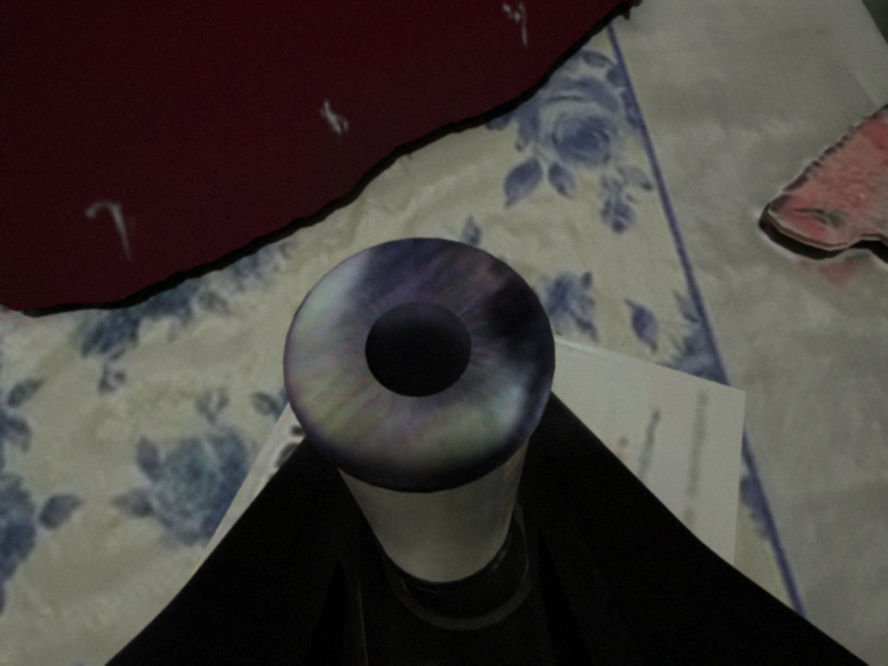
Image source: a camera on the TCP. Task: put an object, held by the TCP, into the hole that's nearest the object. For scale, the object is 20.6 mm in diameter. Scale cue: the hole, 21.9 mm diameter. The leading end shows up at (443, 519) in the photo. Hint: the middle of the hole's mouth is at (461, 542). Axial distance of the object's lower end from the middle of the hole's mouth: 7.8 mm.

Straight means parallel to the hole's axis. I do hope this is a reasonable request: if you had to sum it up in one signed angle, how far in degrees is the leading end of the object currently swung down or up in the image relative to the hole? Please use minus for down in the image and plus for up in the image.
-2°
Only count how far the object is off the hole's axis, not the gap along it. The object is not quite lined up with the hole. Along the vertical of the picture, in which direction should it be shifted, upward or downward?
Downward
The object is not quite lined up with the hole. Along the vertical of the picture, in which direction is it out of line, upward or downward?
Upward
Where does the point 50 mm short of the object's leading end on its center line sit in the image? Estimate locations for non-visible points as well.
(424, 393)
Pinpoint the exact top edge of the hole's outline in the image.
(460, 473)
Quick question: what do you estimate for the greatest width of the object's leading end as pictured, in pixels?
142 px
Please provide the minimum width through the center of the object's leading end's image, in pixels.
139 px
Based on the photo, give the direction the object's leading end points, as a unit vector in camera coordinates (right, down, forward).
[0.03, 0.45, 0.89]
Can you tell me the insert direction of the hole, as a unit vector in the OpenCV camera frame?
[0.03, 0.41, 0.91]
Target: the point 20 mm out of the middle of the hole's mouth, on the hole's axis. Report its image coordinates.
(460, 520)
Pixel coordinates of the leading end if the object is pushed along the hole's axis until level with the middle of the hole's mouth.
(444, 528)
